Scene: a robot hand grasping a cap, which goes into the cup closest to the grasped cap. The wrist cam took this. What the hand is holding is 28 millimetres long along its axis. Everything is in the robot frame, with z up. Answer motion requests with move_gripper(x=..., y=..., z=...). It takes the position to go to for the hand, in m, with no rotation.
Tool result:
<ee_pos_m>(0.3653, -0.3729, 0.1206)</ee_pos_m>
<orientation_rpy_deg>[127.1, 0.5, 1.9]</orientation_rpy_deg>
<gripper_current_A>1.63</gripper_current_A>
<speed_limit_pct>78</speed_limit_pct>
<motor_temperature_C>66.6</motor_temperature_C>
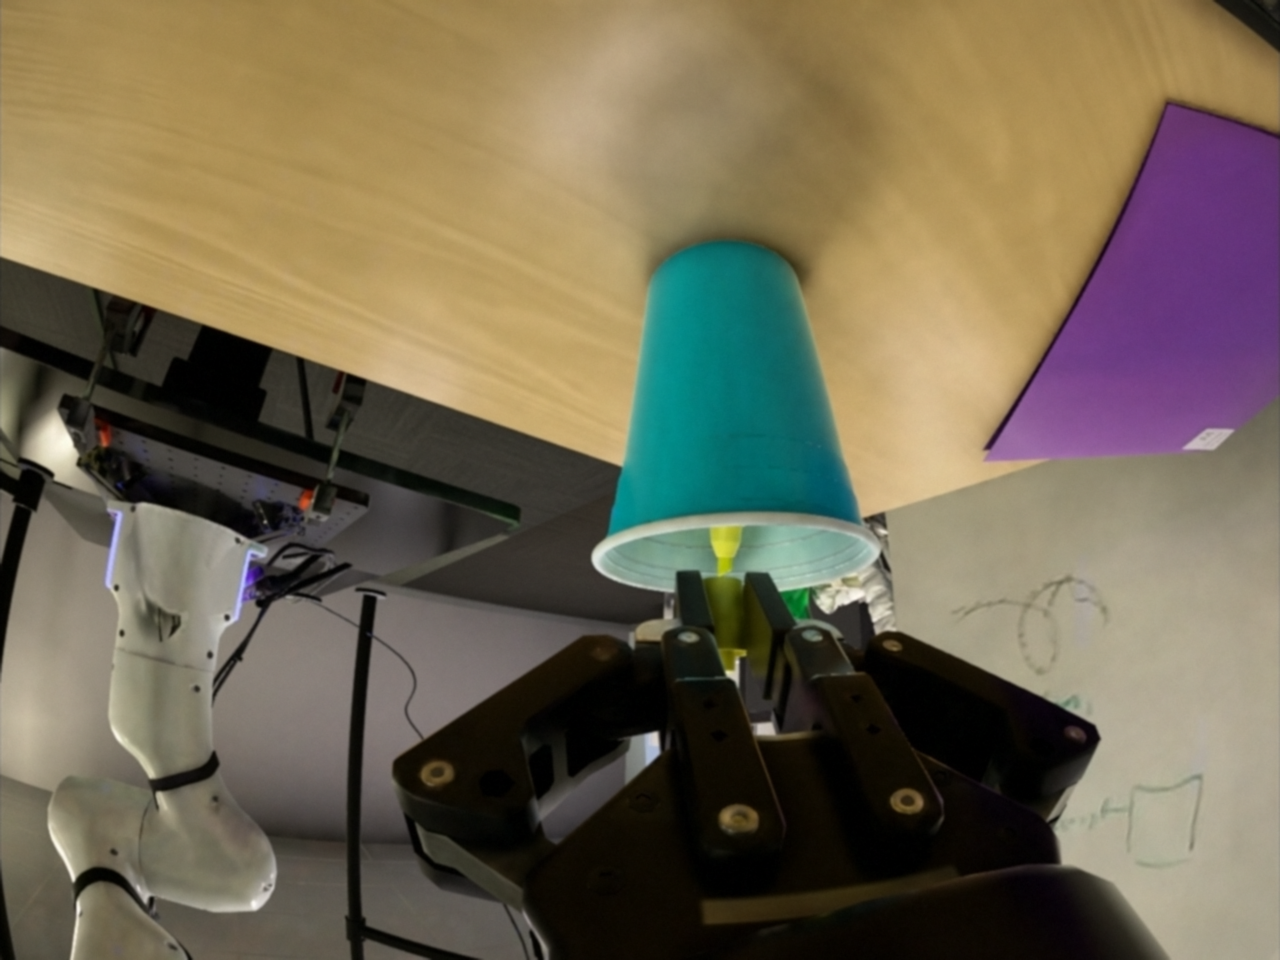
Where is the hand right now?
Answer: (0.3653, -0.3729, 0.1206)
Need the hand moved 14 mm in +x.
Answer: move_gripper(x=0.3793, y=-0.3729, z=0.1206)
